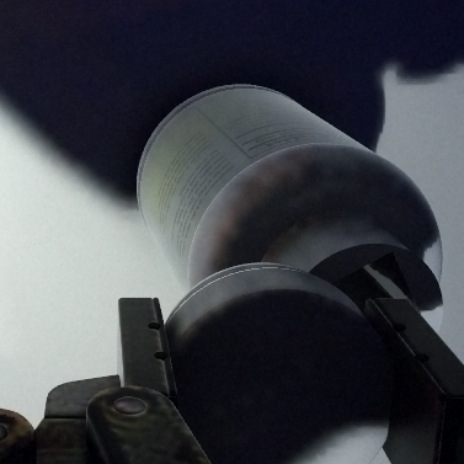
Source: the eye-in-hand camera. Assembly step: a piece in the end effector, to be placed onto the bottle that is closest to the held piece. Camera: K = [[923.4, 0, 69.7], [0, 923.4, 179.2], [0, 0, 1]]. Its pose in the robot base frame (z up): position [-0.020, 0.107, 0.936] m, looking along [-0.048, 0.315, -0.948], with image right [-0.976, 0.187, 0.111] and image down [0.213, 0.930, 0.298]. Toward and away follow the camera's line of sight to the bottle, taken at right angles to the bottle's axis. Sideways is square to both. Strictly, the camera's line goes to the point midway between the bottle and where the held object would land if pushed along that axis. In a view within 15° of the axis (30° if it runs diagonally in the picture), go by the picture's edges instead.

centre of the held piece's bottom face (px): [258, 357]
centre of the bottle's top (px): [363, 320]
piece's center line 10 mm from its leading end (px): [268, 383]
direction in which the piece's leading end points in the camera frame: [0.02, -0.25, 0.97]
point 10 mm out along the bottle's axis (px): [386, 345]
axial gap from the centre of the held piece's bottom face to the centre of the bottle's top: 10 mm
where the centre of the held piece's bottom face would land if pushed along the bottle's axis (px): [242, 333]
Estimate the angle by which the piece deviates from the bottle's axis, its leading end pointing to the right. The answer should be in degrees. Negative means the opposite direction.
3.9
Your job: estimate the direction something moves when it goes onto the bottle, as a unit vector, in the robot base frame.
[0.00, 0.00, -1.00]
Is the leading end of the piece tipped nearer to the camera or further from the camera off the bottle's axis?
further
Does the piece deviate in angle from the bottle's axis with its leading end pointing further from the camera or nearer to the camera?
further
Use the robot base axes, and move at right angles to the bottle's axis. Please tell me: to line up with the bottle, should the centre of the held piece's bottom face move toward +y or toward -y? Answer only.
+y
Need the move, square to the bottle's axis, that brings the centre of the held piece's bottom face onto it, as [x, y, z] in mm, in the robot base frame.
[-23.6, 3.2, 0.0]
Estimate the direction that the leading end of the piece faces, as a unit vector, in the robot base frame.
[-0.11, 0.07, -0.99]
